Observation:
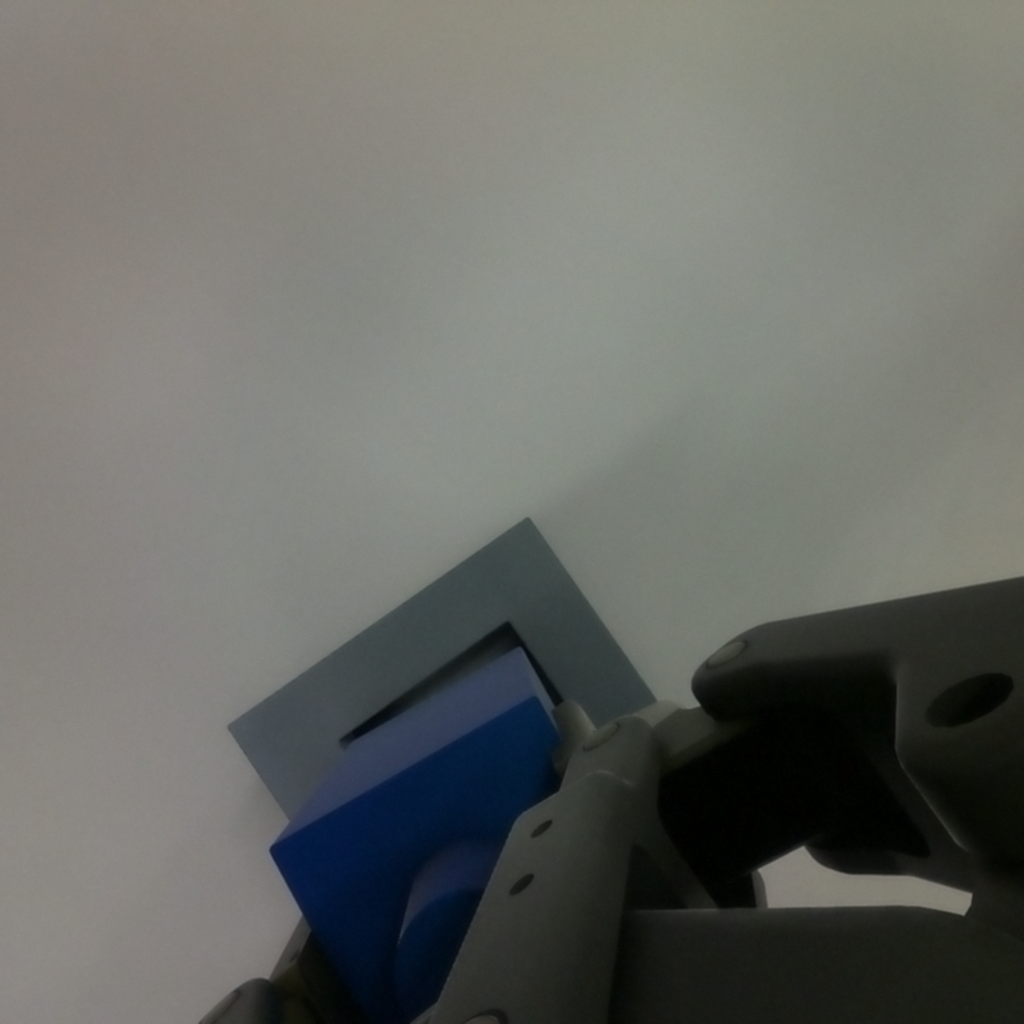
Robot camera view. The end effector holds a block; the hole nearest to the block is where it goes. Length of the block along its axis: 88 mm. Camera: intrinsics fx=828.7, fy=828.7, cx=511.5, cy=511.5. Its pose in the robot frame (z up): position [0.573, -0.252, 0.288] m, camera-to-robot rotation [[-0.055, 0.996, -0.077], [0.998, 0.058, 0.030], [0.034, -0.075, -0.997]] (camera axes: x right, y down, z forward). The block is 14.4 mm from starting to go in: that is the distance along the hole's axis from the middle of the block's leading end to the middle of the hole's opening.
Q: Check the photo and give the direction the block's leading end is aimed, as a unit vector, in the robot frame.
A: [-0.02, 0.01, -1.00]
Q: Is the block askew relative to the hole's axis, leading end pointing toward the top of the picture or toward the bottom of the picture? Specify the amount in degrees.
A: 0.9° up
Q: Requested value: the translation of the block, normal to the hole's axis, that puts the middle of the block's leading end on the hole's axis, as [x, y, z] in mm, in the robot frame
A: [0.2, -0.1, 0.0]
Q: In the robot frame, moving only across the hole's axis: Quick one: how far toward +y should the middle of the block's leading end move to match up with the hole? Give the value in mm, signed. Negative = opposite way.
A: -0.1
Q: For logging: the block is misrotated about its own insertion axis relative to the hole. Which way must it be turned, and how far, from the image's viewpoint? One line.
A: counterclockwise 5.6 degrees
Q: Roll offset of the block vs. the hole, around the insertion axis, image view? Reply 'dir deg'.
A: cw 5.6
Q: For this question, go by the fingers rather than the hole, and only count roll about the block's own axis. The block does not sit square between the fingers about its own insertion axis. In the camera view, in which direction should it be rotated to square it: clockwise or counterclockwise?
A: Counterclockwise
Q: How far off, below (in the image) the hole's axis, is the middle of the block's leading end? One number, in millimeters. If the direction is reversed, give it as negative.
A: -0.2
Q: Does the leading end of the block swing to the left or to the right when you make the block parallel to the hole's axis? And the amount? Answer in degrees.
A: 0.7° left
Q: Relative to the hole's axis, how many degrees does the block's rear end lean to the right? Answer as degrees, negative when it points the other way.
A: -0.7
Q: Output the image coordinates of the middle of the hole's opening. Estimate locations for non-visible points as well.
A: (482, 766)
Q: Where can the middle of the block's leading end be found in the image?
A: (483, 779)
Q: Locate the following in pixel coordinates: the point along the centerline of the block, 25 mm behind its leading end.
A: (481, 813)
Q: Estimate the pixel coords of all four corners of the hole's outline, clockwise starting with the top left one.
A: (336, 740), (508, 619), (627, 791), (456, 917)
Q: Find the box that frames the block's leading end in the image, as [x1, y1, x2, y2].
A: [350, 645, 616, 916]
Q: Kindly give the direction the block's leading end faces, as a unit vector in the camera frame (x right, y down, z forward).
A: [-0.02, 0.06, 1.00]
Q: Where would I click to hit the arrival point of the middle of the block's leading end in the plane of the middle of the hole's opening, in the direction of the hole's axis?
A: (483, 765)
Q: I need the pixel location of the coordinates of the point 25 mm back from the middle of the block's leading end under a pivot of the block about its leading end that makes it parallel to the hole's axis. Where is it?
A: (483, 811)
